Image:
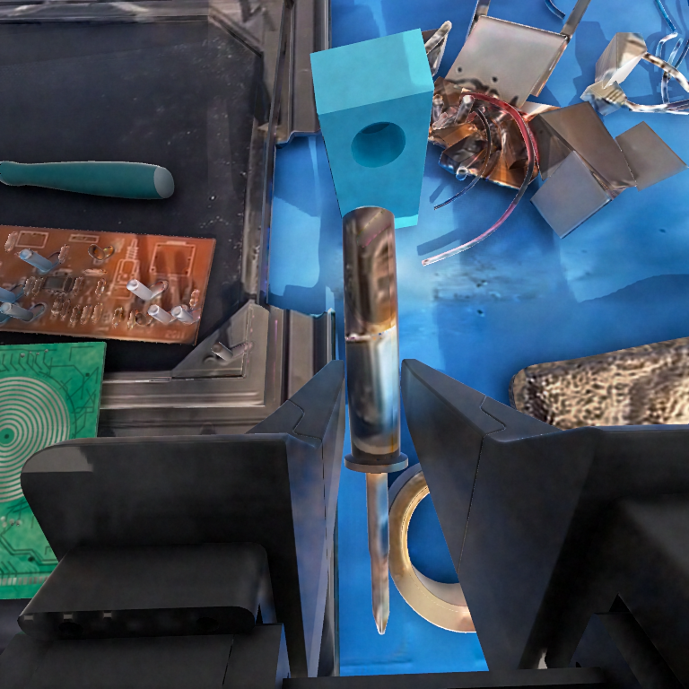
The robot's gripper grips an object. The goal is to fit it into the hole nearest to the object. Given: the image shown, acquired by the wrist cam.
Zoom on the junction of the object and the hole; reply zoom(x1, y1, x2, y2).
zoom(160, 30, 570, 440)
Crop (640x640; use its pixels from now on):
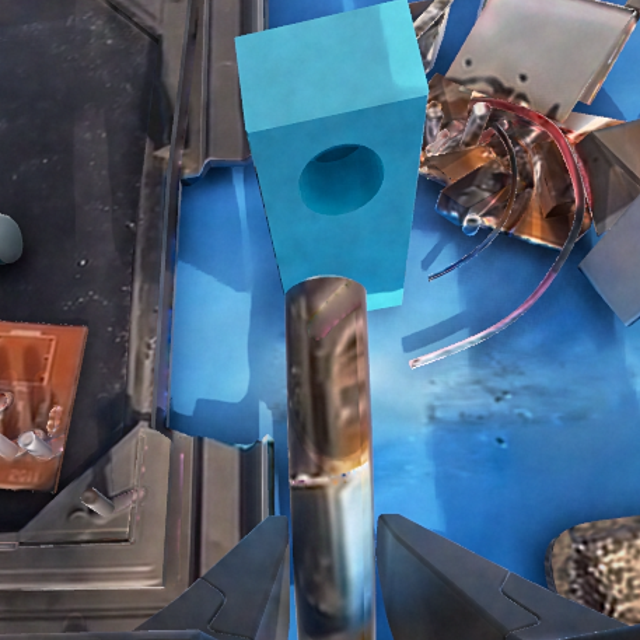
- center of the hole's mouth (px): (340, 182)
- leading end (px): (325, 289)
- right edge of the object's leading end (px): (366, 285)
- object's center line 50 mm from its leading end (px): (332, 526)
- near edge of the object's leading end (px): (319, 270)
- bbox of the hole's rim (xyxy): [297, 143, 384, 215]
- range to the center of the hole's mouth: 14.3 cm
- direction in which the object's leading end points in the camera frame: [-0.03, -1.00, 0.07]
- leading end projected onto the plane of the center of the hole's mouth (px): (307, 178)
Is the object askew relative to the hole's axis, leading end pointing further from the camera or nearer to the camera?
nearer
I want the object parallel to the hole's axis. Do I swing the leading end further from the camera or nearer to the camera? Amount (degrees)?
further, 9.7°
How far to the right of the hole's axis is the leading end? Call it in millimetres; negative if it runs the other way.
-7.2
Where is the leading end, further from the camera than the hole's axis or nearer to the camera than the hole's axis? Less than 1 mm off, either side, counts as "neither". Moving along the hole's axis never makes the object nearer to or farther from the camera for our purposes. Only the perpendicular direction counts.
nearer
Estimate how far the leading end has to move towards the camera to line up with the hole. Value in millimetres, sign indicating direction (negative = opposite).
-3.4
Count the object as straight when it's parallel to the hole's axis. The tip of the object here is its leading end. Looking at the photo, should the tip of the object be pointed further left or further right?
It should be pointed further left.
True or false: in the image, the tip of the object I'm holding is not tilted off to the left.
True
